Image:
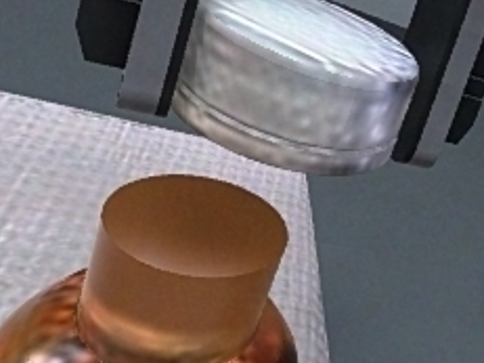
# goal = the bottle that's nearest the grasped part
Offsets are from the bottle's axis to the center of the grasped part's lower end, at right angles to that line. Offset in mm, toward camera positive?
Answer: 4.1 mm
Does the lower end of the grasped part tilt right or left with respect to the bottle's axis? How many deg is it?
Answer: 0 deg
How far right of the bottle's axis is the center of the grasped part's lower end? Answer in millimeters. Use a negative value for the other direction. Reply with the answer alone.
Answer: 7.8
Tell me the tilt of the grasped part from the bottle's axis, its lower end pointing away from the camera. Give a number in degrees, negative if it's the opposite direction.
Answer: 0
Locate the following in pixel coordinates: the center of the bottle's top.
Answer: [202, 221]
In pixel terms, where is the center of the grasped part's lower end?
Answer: [287, 116]
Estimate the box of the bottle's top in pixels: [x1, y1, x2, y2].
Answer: [101, 174, 288, 277]
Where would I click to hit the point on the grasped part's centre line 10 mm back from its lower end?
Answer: [304, 70]
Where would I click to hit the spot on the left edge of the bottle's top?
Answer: [105, 198]
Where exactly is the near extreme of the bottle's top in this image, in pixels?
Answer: [179, 274]
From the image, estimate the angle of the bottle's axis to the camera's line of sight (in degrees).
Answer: 54
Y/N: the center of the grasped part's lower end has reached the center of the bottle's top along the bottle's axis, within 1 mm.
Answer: no
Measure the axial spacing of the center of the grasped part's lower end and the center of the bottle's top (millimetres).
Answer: 30.7
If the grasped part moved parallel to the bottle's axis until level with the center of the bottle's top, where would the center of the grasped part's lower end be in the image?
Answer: [239, 242]
